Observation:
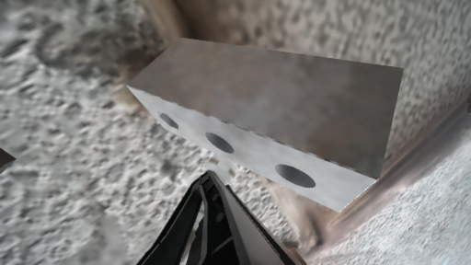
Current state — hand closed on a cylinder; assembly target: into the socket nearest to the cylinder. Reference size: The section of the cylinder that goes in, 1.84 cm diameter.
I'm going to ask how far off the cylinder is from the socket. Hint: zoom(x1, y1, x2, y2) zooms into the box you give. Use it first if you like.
zoom(180, 80, 280, 180)
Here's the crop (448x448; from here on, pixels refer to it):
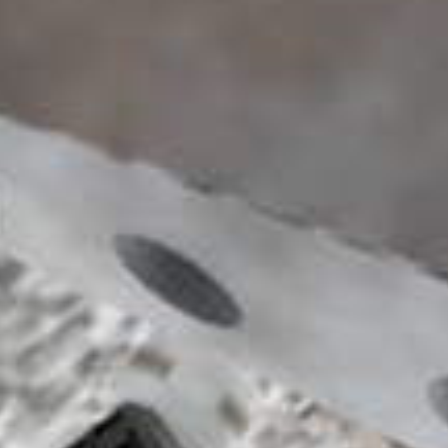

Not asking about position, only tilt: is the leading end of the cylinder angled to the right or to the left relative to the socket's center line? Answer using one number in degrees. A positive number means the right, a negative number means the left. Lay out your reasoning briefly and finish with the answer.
Leading end at [209, 359]
10 mm back along its center line: [168, 424]
If it were straight, that would be at [167, 423]
The difference has a component of 1.2 px to the right
At about 7.85 px/mm, that's 1.2 / 7.85 = 0.2 mm
Its rear end leans asin(0.2 / 10) = 1° that way, so its leading end points to the left
Answer: -1

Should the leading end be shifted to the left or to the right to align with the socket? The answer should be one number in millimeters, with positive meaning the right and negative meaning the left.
-9.3

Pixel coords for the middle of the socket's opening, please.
[176, 282]

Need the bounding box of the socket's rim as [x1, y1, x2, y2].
[112, 233, 242, 328]

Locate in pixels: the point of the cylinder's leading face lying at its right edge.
[263, 393]

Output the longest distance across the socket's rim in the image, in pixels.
154 px

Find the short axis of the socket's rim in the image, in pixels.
48 px

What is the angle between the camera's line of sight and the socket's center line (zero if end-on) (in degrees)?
72 degrees

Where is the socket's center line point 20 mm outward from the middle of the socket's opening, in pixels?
[87, 409]

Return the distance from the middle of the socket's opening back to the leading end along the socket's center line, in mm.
5.6 mm

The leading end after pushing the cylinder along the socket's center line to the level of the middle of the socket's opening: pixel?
[231, 325]

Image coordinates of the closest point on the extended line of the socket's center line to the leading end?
[152, 316]
